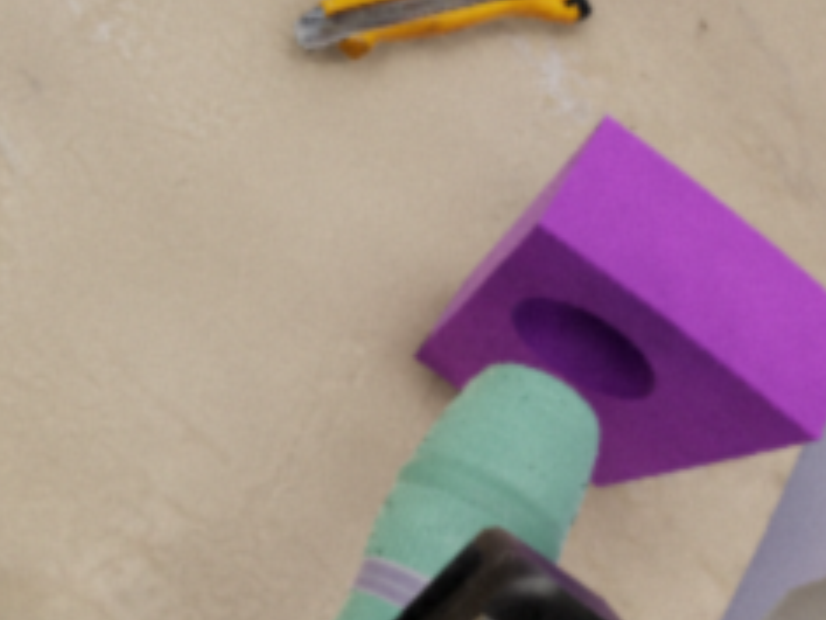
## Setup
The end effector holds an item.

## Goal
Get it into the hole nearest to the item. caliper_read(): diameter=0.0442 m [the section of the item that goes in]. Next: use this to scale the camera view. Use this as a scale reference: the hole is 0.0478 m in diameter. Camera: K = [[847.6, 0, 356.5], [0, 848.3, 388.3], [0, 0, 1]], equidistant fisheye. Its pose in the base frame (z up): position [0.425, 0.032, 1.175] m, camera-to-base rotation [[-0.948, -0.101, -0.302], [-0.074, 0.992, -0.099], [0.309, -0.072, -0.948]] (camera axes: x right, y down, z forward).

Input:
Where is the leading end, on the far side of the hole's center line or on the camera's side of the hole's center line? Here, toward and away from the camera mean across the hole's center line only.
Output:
camera's side
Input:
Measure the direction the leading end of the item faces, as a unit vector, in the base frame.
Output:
[-0.52, -0.84, -0.12]
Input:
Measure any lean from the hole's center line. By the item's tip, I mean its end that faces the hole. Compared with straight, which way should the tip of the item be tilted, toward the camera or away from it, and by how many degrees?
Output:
Toward the camera, 7°
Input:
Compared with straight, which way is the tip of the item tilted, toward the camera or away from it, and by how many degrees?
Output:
Away from the camera, 7°
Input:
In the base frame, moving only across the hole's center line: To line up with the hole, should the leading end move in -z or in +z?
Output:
-z
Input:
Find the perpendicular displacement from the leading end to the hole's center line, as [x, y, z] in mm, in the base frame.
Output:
[-7.1, 4.2, -12.4]
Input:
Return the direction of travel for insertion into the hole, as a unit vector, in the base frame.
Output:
[-0.51, -0.86, 0.00]
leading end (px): (543, 399)
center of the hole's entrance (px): (582, 350)
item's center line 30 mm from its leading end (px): (491, 493)
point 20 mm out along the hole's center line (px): (549, 406)
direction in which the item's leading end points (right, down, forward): [0.52, -0.78, 0.36]
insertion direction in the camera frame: [0.55, -0.80, 0.24]
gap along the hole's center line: 24.6 mm
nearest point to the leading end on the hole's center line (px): (541, 419)
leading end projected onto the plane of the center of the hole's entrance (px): (585, 327)
